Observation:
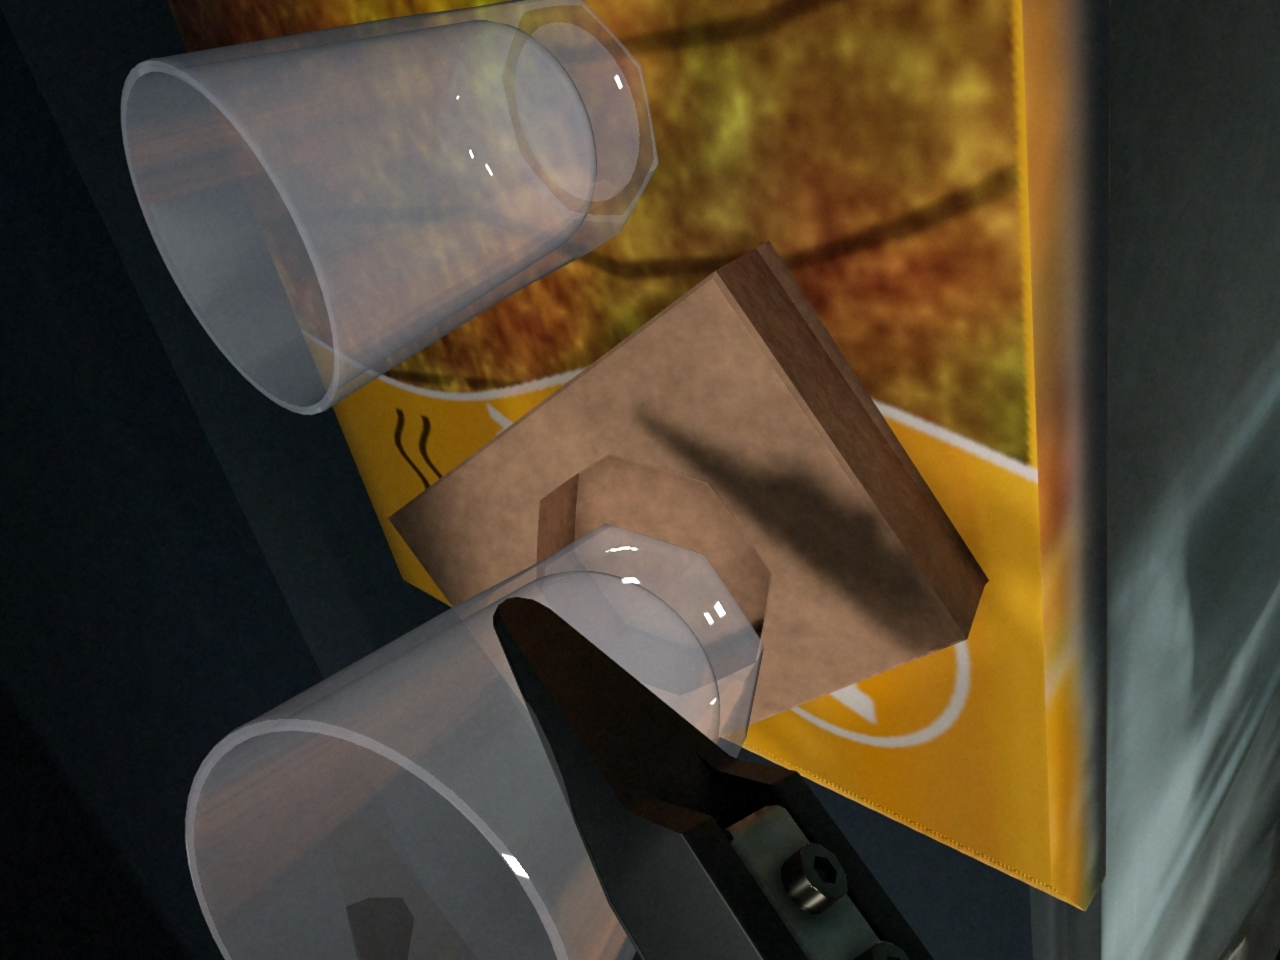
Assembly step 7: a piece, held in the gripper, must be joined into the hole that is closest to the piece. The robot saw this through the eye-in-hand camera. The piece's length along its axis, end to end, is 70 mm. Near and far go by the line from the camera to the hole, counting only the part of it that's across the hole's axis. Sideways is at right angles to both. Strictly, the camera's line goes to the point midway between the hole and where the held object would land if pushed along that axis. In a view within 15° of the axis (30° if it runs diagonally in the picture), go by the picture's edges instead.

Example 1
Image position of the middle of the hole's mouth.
(645, 579)

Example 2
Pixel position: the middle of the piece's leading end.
(645, 642)

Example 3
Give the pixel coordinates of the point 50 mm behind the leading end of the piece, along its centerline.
(471, 825)

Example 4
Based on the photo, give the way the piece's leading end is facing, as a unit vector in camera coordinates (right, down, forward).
[0.42, -0.30, 0.85]

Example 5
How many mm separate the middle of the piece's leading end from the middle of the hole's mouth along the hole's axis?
11.6 mm

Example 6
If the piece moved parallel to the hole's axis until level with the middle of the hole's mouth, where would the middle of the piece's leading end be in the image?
(674, 608)

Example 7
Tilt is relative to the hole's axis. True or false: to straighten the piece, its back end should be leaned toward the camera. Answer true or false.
false
